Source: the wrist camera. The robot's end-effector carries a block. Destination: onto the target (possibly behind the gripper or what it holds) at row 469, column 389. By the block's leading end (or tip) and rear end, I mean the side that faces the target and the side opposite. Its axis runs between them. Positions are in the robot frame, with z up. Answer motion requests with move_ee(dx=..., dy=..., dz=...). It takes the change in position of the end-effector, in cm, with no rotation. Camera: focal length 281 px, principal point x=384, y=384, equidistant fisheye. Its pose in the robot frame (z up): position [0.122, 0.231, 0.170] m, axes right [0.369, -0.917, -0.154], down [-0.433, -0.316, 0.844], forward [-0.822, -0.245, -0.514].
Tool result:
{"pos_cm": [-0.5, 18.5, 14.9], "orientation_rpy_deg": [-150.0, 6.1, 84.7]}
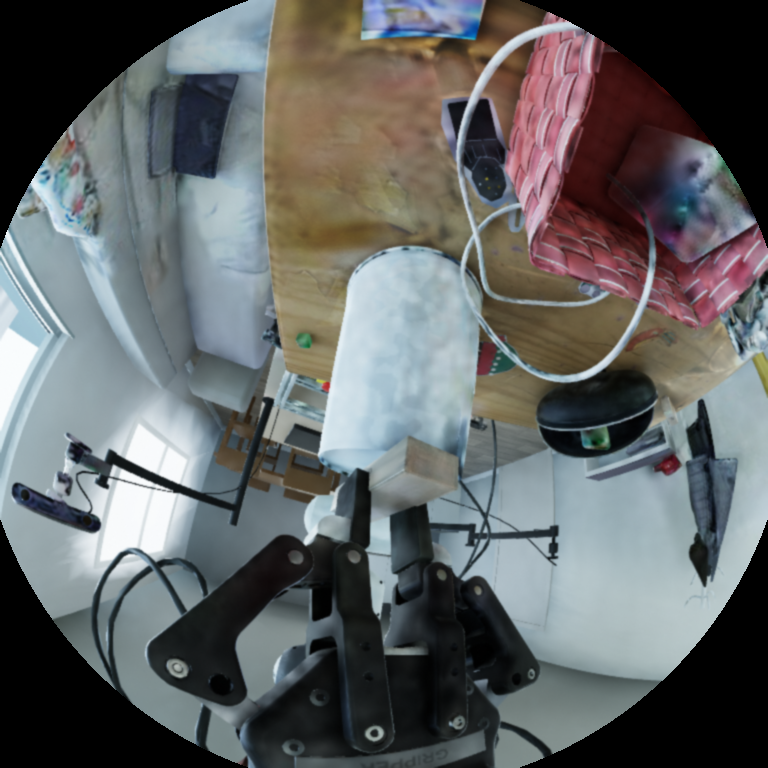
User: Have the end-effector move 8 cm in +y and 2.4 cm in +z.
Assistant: move_ee(dx=0.0, dy=8.0, dz=2.4)
